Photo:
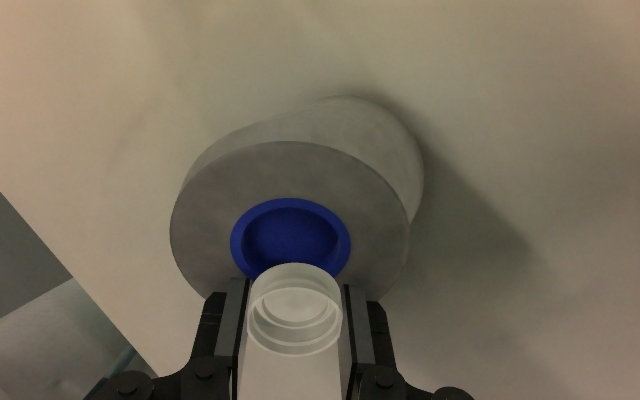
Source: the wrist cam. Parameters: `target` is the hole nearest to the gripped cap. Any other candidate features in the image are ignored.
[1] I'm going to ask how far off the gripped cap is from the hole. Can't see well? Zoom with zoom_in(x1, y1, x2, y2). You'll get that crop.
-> zoom_in(130, 100, 410, 380)
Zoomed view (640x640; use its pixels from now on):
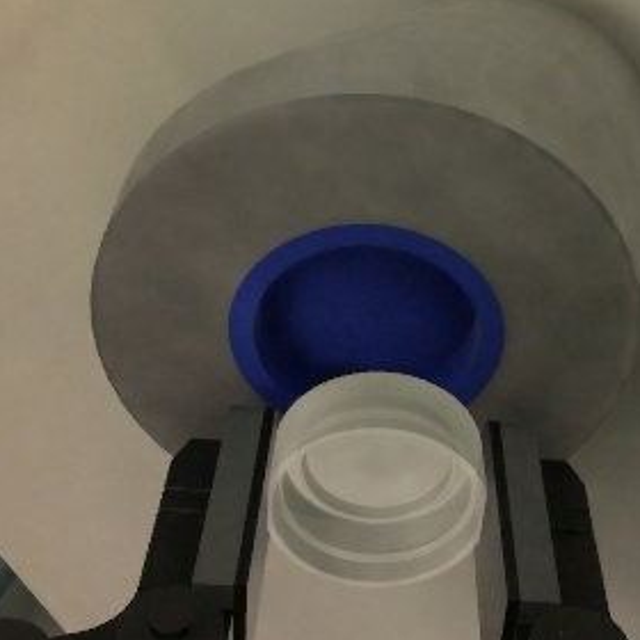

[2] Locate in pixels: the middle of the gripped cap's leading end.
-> (378, 448)

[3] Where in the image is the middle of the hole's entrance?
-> (366, 337)

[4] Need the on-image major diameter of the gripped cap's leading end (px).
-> 207

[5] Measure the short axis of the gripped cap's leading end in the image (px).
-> 152

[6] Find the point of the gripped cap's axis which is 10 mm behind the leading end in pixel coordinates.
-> (377, 496)

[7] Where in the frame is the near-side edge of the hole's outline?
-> (371, 245)

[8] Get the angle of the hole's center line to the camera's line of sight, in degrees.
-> 40

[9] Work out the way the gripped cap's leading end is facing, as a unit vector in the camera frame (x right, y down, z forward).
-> [-0.02, -0.55, 0.83]

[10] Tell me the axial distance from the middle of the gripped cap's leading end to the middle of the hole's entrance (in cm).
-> 0.2

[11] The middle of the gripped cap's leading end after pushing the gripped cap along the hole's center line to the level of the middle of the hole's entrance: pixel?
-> (378, 439)

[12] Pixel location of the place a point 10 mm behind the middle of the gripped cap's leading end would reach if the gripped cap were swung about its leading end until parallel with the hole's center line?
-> (375, 497)

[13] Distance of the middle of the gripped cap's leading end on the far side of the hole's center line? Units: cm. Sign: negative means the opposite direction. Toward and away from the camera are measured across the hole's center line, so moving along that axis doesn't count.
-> 2.0

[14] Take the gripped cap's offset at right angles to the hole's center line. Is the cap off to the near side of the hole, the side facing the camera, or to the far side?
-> far

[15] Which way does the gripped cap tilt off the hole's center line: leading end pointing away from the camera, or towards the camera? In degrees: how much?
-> 1 degree away

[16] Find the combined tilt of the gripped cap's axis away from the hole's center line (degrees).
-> 2
